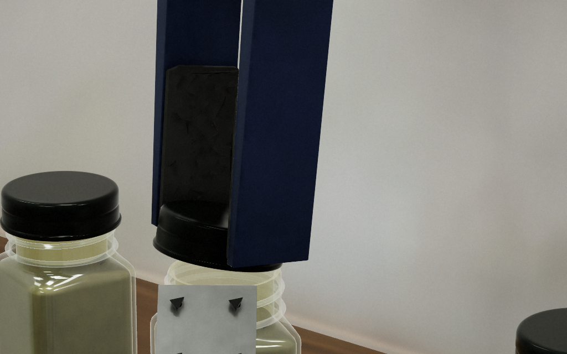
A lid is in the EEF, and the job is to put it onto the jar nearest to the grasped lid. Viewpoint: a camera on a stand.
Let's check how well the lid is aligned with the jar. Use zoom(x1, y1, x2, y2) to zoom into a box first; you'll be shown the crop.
zoom(120, 144, 330, 354)
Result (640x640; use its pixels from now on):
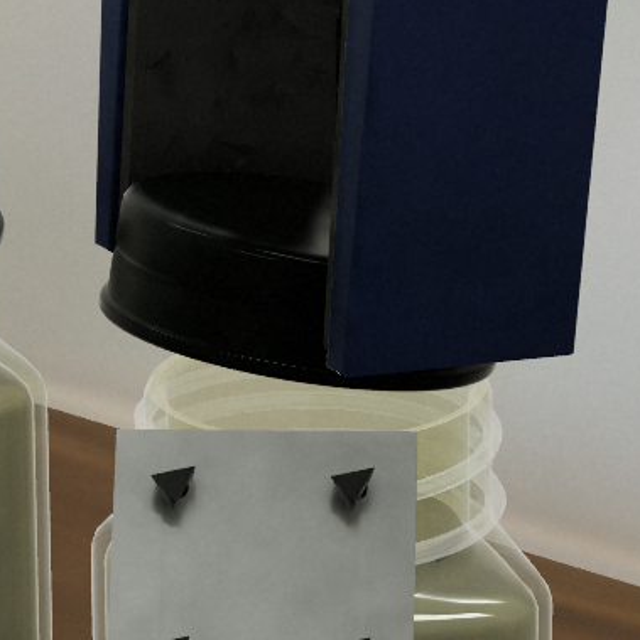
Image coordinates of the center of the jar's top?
(317, 383)
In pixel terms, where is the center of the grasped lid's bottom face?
(296, 336)
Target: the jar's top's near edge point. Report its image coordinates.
(318, 444)
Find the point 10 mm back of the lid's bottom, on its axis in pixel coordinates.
(312, 243)
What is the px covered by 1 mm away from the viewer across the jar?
3.3
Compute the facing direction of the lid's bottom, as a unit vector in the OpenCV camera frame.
[-0.17, 0.97, 0.18]
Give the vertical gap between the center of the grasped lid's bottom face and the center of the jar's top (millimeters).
4.3 mm
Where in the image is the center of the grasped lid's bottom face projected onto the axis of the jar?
(317, 344)
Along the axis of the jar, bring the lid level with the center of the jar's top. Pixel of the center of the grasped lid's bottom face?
(297, 375)
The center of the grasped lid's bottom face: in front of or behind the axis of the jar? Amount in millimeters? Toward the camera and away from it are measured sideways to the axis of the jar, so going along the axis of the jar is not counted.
behind, 2.4 mm
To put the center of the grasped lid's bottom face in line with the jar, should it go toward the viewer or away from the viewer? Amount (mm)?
toward, 2.4 mm
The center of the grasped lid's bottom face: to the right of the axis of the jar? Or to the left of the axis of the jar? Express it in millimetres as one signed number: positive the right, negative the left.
-2.1
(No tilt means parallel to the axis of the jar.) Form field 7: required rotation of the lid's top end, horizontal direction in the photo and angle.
Left, 10°
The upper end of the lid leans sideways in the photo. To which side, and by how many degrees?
Right, 10°
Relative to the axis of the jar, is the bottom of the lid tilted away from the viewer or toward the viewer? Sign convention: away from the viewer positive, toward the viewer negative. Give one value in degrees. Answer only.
-6
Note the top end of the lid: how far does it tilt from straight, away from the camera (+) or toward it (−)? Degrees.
6°
